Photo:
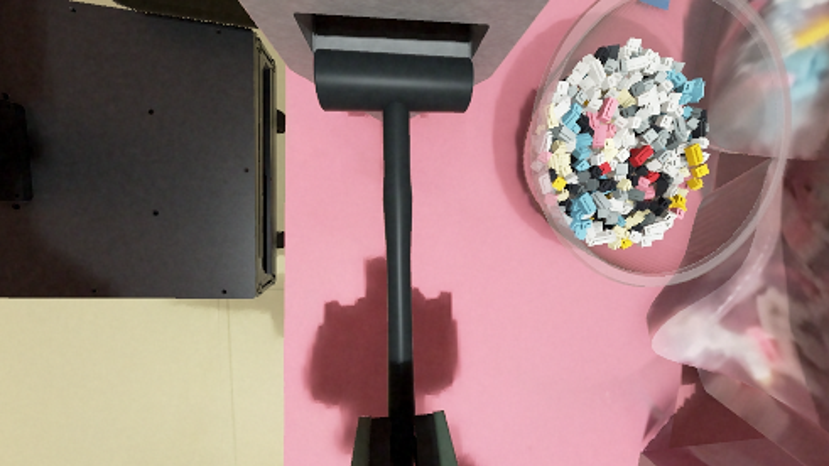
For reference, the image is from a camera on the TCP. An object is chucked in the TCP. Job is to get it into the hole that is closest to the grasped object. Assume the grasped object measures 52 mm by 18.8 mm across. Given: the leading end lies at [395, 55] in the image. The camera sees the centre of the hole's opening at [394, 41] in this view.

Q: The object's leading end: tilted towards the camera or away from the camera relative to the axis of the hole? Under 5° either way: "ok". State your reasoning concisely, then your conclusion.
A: If it were straight, the object would be seen about 64° from end-on
It's seen about 64° from end-on
Its back end leans 64 - 64 = 0°
So: ok

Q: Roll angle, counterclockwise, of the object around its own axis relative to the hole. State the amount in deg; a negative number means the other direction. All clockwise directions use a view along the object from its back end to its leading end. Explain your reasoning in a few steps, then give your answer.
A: Across its leading end, its midline runs from [318, 51] to [467, 58]
Matched to the hole, that would run from [318, 52] to [468, 58]
So it's rolled about 1° clockwise
So: -1

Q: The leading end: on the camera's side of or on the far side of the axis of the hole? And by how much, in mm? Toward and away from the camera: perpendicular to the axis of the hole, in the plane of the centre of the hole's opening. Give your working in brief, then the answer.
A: Leading end at [395, 55], hole at [394, 41]
Gap along the axis ≈ 0.7 mm
Pushed straight in, it lands at [395, 53]
Its miss has a component of 11.7 px away from the camera
Scale that way ≈ 1.65 px/mm
Offset = 11.7 / 1.65 = 7.1 mm
So: far side, 7.1 mm

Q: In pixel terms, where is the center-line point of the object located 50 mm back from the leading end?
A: [397, 200]

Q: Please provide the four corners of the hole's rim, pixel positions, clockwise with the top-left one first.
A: [291, 12], [491, 23], [470, 62], [314, 56]

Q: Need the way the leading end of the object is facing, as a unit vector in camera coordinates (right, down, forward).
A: [-0.01, -0.99, -0.14]
